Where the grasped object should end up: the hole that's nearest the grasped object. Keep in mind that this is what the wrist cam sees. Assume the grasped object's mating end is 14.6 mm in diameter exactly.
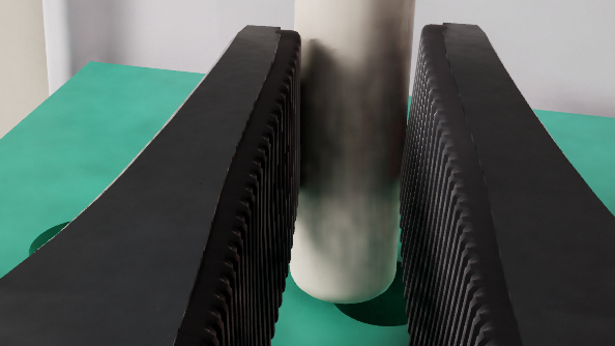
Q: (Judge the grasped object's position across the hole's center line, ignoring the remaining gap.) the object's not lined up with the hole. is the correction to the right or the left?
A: to the right
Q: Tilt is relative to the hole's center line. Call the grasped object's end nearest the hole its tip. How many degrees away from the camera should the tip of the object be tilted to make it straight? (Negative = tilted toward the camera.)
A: 5°
